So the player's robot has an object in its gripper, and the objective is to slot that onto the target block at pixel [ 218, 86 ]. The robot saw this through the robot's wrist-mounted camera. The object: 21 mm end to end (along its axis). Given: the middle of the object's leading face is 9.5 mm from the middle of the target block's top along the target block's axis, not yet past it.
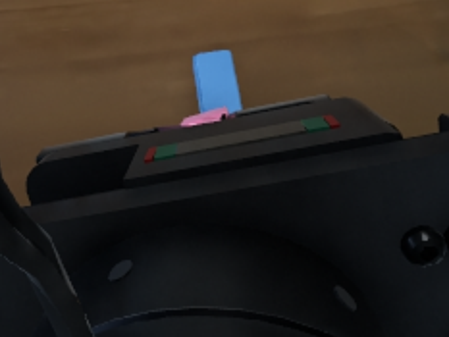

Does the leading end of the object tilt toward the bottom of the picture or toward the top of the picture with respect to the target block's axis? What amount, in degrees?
Unclear from this view: somewhere between 48° up and 12° up. I'd look again from closer, or from another side.
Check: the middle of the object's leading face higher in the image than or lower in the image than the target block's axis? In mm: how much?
lower, 24.6 mm
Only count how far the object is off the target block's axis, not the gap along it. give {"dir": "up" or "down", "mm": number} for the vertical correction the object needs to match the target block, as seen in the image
{"dir": "up", "mm": 24.6}
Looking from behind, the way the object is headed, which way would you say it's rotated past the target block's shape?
Counterclockwise.
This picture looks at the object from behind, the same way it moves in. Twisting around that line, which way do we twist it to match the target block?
Clockwise.
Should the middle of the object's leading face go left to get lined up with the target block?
no
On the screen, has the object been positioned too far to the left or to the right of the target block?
It has been positioned too far to the left.
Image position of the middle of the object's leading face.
[211, 133]
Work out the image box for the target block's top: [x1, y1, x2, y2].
[195, 48, 244, 127]
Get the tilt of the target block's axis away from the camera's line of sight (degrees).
17°
